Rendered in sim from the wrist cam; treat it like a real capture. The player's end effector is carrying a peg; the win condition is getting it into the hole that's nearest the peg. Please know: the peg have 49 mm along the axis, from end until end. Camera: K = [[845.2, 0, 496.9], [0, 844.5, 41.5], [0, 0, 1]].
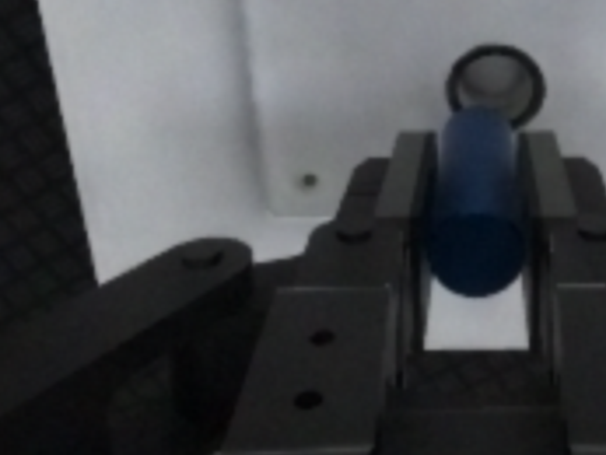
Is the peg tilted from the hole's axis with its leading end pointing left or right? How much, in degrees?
0°

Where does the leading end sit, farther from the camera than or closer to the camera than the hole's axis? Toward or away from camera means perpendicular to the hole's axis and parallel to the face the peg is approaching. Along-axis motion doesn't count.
Farther

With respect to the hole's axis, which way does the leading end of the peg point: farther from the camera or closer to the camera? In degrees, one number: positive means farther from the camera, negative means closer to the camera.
+6

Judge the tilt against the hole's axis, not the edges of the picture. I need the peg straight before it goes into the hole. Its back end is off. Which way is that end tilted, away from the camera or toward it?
Toward the camera.

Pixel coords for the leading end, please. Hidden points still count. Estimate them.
(477, 140)

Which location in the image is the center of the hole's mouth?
(495, 90)

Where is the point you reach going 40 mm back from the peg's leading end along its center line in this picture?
(476, 228)

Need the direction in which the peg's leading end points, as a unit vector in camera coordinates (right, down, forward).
[-0.02, -0.26, 0.97]

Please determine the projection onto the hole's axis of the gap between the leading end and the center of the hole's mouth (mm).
14 mm

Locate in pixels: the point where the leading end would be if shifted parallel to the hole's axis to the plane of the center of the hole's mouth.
(477, 111)

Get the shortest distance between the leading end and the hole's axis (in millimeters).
7 mm
